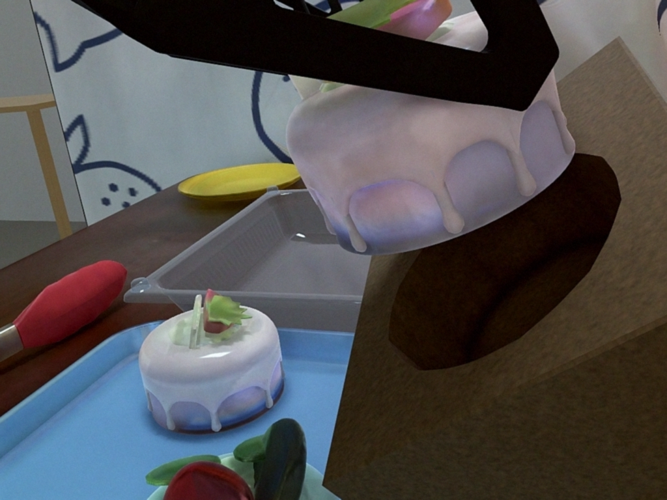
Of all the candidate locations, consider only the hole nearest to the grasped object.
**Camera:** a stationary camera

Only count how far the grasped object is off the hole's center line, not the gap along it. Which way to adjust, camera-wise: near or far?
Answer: Near.
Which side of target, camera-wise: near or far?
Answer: Far.
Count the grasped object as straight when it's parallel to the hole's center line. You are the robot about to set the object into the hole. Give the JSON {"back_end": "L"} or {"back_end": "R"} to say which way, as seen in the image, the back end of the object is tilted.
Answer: {"back_end": "R"}
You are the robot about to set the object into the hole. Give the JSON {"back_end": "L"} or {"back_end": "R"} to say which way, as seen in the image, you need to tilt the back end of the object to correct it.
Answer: {"back_end": "L"}
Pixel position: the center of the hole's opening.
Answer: x=489, y=255
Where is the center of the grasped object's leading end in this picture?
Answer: x=448, y=187
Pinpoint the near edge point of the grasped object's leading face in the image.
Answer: x=488, y=225
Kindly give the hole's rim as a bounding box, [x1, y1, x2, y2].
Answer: [388, 153, 618, 370]
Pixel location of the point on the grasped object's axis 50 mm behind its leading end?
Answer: x=371, y=6
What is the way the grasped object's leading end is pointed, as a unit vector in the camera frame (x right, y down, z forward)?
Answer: [0.43, 0.83, 0.35]
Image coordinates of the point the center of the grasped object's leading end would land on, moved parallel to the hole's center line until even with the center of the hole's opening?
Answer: x=481, y=221
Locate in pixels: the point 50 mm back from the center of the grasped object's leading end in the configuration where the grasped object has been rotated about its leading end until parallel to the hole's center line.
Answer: x=314, y=50
